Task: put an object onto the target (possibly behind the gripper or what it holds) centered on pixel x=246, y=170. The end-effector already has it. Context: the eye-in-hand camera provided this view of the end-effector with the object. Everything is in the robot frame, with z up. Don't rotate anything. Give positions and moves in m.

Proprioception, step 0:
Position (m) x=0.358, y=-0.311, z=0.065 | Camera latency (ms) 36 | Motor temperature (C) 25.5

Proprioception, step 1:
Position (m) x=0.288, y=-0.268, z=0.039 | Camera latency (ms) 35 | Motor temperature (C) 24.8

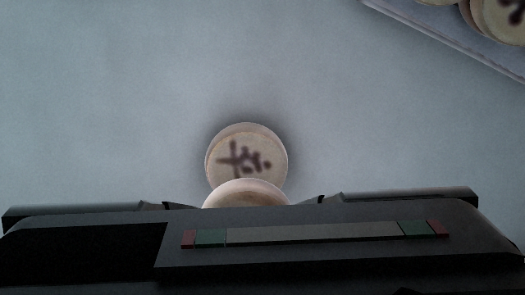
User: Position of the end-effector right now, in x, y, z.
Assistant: x=0.288, y=-0.268, z=0.039
